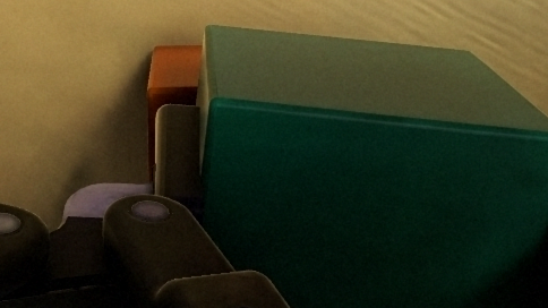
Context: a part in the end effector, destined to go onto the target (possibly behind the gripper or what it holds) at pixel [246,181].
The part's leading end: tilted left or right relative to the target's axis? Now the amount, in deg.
left, 0.2°
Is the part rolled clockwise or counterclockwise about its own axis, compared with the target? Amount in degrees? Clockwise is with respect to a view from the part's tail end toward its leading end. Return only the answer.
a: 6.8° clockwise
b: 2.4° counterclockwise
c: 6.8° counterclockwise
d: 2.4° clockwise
a
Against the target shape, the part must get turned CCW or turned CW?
CCW
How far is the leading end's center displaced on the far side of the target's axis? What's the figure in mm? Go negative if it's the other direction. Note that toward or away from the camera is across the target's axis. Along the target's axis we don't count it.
-1.1
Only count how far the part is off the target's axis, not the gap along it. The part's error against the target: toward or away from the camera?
Toward
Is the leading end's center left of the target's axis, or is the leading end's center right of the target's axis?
right
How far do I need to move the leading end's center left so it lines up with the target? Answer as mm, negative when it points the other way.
14.6
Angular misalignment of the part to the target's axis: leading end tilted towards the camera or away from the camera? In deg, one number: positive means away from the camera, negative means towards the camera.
-0.9
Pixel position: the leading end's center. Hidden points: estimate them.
(319, 163)
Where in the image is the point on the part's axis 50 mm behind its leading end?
(366, 282)
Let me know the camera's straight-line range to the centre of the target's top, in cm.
19.1 cm
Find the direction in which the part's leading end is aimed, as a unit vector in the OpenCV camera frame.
[0.05, -0.26, 0.97]
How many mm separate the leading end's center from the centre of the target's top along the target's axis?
3.1 mm
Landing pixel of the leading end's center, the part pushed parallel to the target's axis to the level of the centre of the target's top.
(317, 158)
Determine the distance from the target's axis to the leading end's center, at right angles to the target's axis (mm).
14.7 mm
